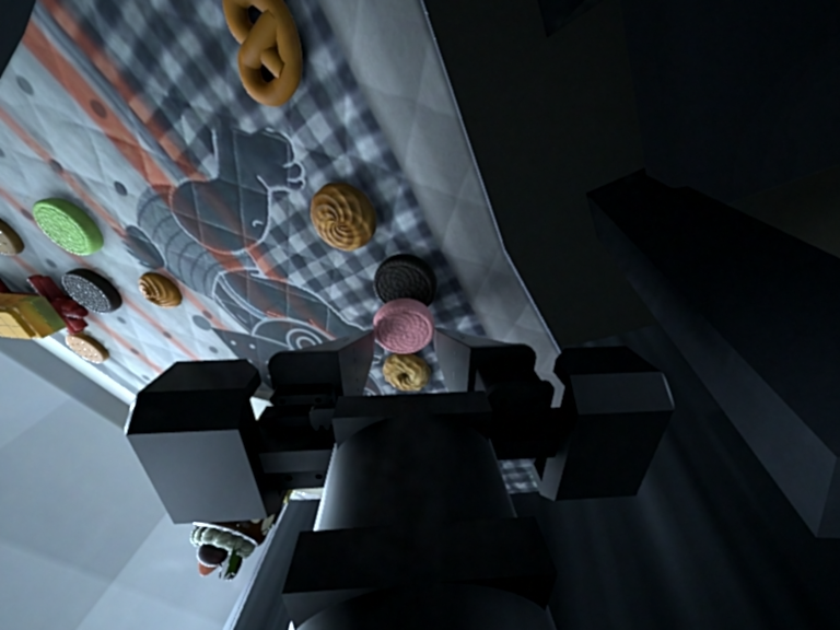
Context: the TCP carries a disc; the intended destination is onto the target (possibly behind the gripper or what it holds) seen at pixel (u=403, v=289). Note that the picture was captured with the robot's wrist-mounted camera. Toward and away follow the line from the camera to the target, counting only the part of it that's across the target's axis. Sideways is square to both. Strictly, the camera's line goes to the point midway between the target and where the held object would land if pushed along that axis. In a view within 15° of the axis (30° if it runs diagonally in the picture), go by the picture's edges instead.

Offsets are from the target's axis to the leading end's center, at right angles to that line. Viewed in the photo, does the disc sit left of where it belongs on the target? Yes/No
No

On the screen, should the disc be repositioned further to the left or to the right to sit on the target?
It should be repositioned further to the left.

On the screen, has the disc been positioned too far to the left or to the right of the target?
It has been positioned too far to the right.

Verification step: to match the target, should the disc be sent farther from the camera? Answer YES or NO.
NO

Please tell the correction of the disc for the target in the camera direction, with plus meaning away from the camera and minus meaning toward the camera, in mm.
-19.1 mm

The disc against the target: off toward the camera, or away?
away

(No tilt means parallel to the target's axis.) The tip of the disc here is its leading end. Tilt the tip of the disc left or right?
Right

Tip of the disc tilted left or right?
Left
